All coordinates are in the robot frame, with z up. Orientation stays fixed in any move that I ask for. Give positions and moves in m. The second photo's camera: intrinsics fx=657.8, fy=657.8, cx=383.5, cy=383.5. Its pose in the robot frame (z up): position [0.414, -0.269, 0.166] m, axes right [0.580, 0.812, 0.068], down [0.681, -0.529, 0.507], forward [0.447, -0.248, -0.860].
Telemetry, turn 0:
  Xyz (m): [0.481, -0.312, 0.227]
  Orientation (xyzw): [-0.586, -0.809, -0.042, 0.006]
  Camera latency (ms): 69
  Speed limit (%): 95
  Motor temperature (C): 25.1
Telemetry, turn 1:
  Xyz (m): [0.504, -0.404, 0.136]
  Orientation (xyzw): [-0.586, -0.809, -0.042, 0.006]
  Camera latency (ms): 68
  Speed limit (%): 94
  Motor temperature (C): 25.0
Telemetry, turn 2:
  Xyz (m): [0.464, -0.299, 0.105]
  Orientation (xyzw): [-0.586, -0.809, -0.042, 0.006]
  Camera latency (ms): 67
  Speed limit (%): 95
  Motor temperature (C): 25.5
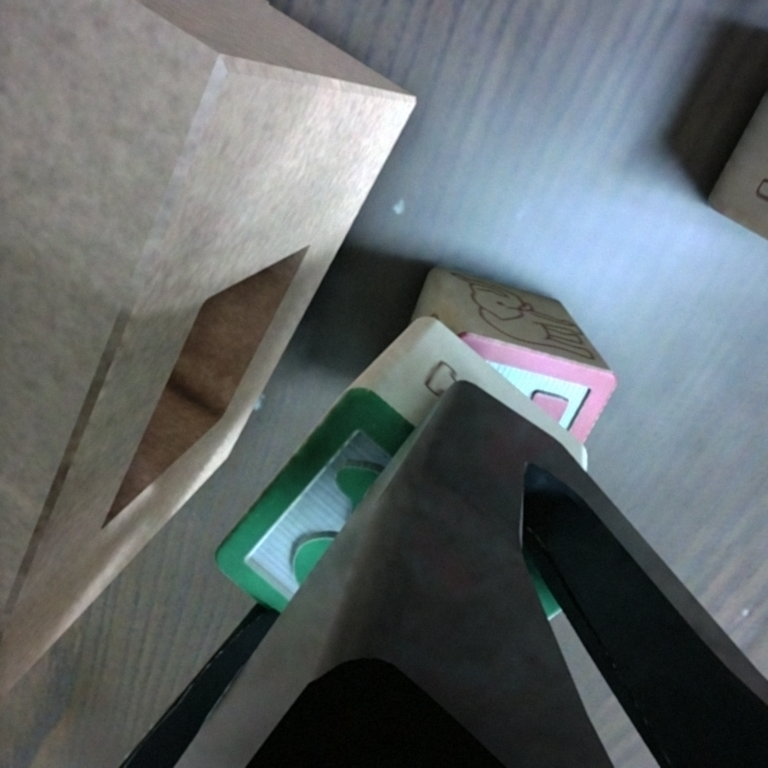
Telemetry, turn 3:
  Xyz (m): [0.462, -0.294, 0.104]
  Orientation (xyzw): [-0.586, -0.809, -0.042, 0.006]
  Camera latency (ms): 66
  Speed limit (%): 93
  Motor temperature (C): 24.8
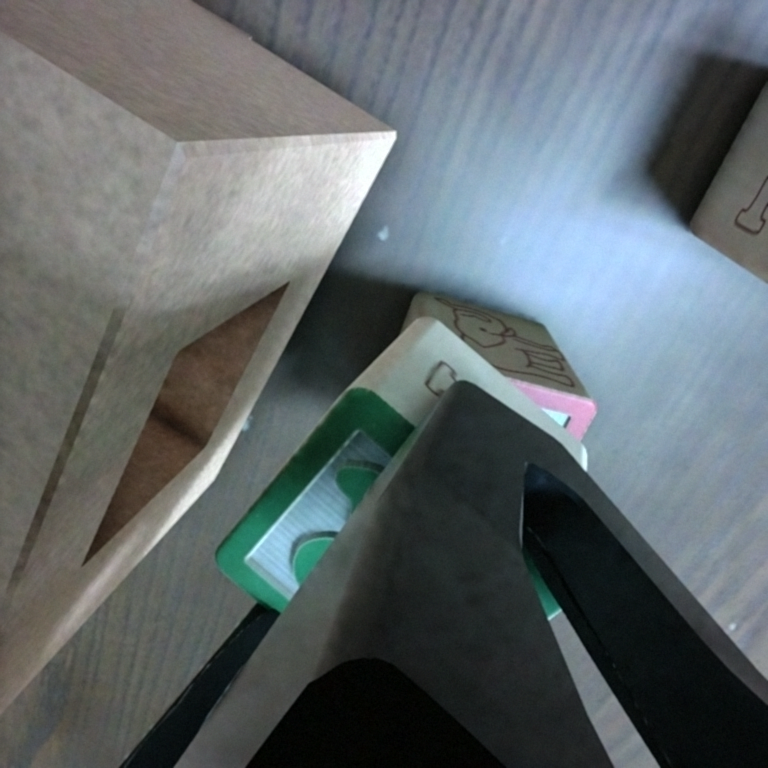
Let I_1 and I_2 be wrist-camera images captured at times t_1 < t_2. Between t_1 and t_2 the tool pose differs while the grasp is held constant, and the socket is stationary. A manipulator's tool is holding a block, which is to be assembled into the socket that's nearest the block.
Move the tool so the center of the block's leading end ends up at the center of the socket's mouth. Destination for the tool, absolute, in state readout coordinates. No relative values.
[0.451, -0.306, 0.103]

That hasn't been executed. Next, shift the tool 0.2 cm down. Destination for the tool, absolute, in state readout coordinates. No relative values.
[0.462, -0.294, 0.102]

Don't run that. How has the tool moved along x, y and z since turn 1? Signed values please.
[-0.042, 0.110, -0.032]
